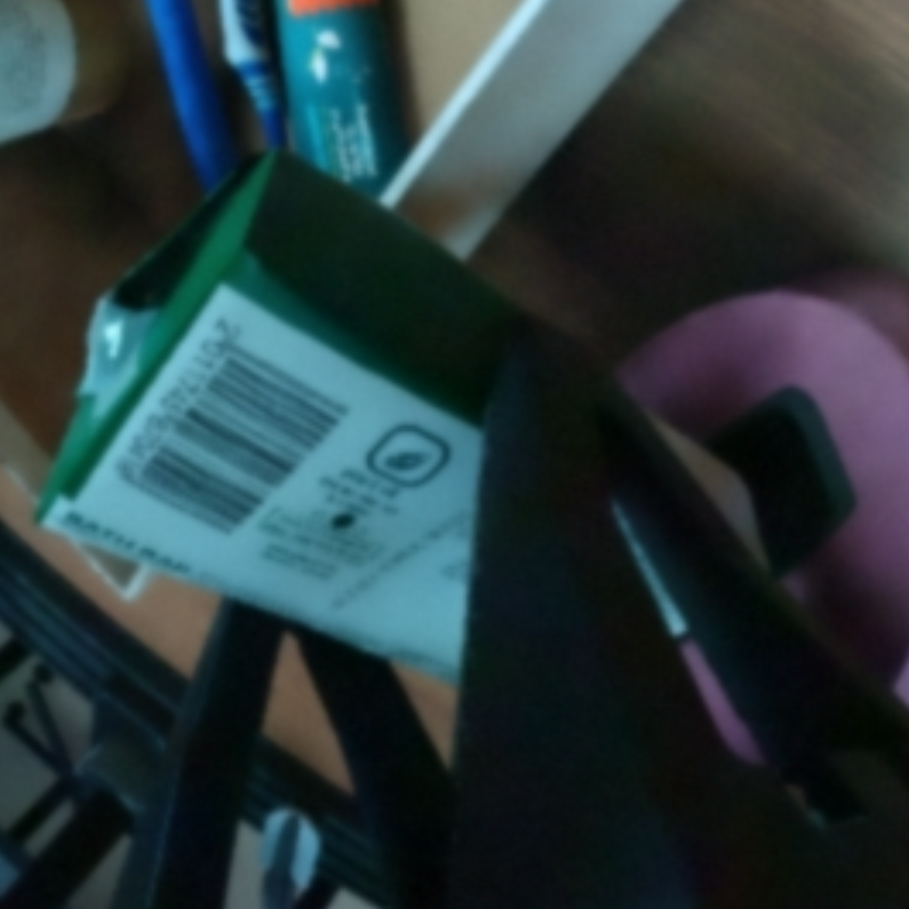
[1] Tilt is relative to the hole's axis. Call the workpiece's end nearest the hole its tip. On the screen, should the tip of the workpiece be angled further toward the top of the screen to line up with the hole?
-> Yes
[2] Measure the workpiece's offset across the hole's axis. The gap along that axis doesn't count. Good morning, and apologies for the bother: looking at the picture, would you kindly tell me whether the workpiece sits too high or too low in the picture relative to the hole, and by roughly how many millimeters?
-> Too low, by 12 mm
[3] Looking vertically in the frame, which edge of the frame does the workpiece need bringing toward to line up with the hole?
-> The top edge
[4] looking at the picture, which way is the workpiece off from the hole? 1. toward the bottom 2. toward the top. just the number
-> 1
